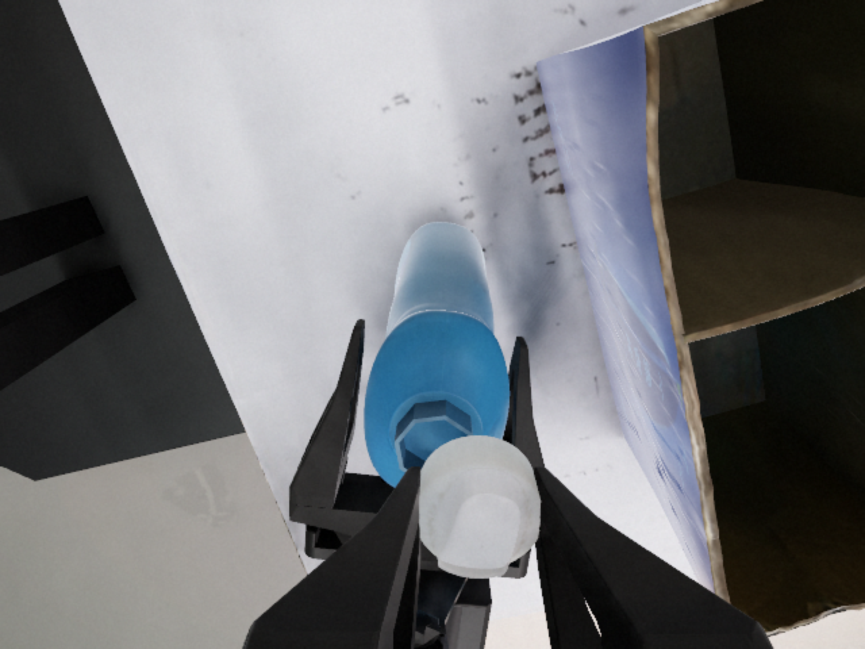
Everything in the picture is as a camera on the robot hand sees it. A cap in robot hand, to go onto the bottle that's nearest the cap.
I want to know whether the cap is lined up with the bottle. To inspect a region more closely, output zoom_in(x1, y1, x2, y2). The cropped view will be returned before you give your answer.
zoom_in(350, 310, 640, 600)
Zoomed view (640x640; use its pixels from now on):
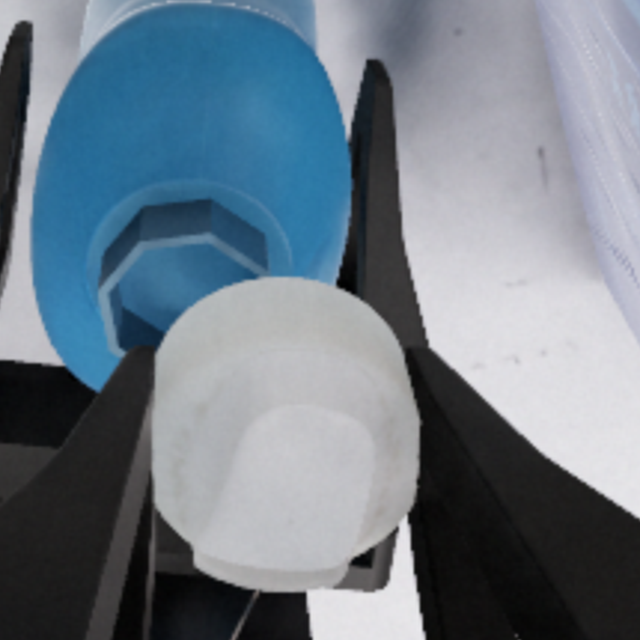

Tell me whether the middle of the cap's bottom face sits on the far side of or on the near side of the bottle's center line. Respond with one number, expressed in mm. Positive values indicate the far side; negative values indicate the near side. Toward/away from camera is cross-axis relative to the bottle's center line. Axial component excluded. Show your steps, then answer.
Leading end at [279, 386], bottle at [187, 311]
Gap along the axis ≈ 26.8 mm
Pushed straight on, it lands at [269, 271]
Its miss has a component of 39.0 px to the near side
Scale that way ≈ 6.0 px/mm
Offset = 39.0 / 6.0 = 6.5 mm
So: -6.5

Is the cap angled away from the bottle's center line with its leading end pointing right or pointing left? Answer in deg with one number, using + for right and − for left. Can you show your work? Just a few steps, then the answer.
Leading end at [279, 386]
20 mm back along its center line: [288, 501]
If it were straight, that would be at [287, 498]
The difference has a component of 0.3 px right
At about 9.16 px/mm, that's 0.3 / 9.16 = 0.0 mm
Its back end leans asin(0.0 / 20) = 0° that way
So: 0

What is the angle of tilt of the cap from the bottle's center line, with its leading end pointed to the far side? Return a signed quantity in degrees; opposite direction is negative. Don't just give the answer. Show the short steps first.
If it were straight, the cap would be seen about 36° from end-on
It's seen about 37° from end-on
Its back end leans 37 - 36 = 1° to the far side, so its leading end points to the near side
So: -1
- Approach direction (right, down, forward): [0.02, -0.36, 0.93]
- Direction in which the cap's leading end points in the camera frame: [0.02, -0.38, 0.93]
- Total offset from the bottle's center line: 13.6 mm
